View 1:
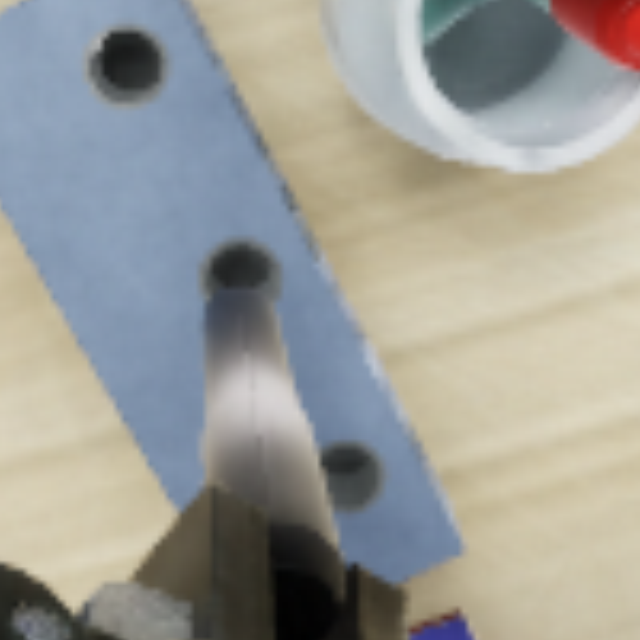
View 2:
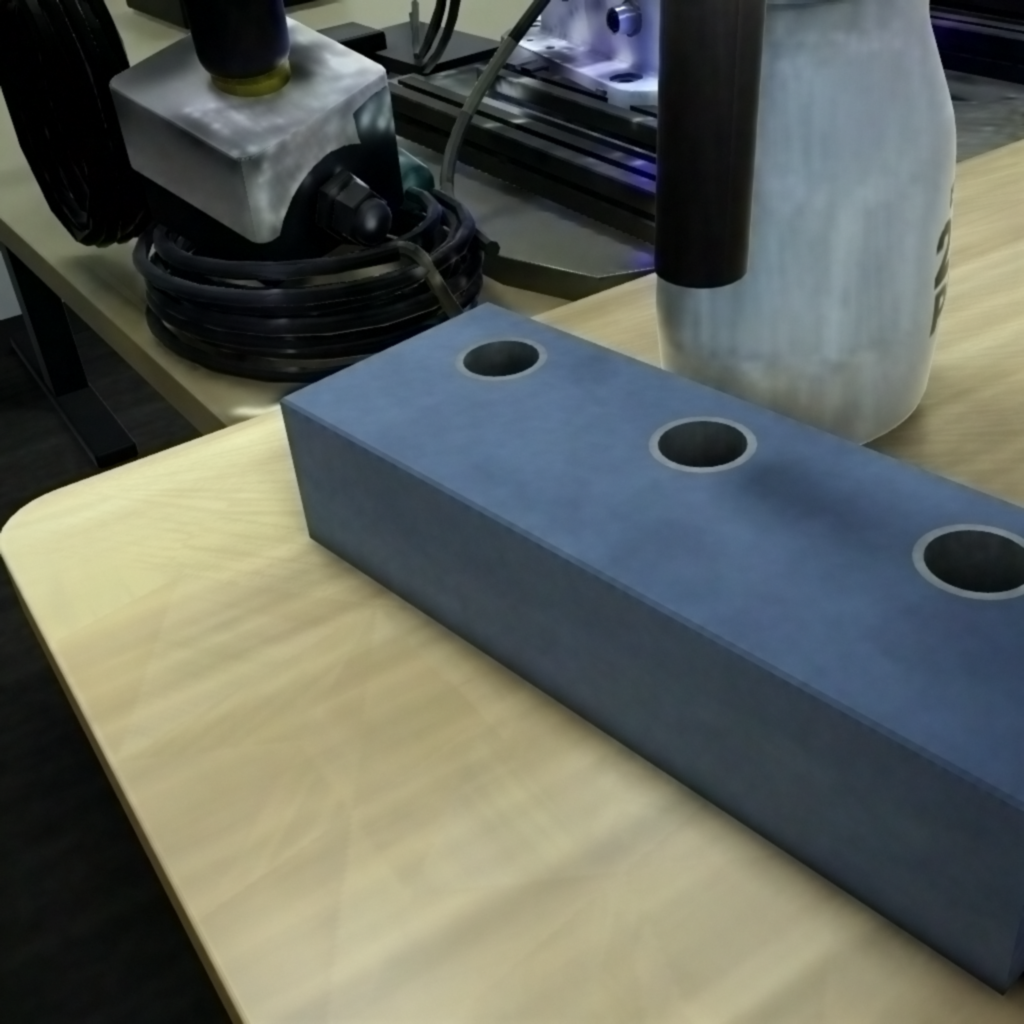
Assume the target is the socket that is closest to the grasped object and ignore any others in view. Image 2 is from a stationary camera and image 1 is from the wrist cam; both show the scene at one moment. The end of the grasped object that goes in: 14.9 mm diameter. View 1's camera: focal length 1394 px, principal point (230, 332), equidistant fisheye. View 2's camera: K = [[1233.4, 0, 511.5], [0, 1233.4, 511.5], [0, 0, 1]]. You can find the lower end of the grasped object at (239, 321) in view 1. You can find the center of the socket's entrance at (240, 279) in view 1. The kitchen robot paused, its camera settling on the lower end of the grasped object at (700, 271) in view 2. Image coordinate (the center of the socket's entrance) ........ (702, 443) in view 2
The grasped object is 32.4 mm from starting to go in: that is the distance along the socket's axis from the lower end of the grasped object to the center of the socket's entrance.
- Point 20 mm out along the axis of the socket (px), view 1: (240, 304)
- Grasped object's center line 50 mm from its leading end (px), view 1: (252, 410)
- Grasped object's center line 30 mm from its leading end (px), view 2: (709, 80)
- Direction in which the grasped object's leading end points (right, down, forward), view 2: [0.04, 0.83, 0.56]
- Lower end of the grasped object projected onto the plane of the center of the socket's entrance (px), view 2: (701, 443)
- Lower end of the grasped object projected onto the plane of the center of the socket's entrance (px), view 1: (239, 279)
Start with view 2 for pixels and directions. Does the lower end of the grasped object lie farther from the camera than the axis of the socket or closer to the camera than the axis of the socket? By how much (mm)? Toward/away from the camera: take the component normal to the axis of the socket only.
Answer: 0 mm
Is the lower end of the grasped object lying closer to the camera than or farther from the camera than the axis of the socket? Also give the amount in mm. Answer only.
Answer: 0 mm
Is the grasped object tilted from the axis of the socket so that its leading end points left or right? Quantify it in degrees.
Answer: Left, 3 degrees
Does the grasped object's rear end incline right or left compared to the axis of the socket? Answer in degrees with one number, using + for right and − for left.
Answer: +3
